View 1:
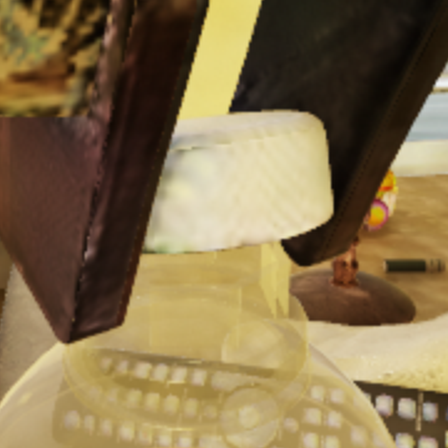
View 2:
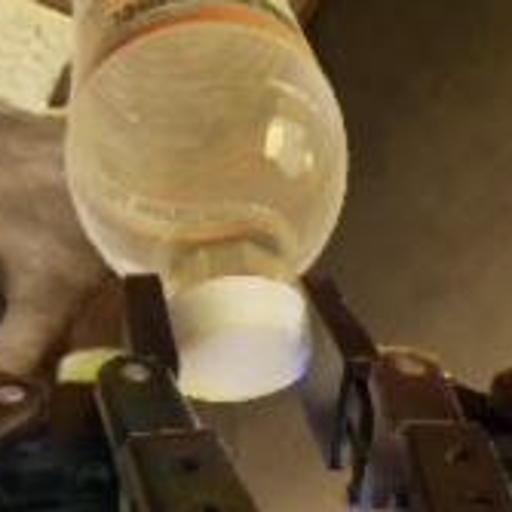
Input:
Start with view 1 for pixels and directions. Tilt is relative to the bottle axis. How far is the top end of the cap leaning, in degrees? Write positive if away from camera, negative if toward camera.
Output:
+8°

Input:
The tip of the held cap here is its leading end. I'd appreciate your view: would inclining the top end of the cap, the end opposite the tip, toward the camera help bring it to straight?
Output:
Yes

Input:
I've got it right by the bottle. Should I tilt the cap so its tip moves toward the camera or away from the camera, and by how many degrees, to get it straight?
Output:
Tip away from the camera, 8°

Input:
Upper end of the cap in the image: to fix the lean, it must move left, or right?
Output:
right

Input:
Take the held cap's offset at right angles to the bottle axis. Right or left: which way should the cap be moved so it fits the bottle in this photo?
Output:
left

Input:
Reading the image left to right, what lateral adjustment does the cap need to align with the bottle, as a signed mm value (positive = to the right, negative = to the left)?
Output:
-2 mm
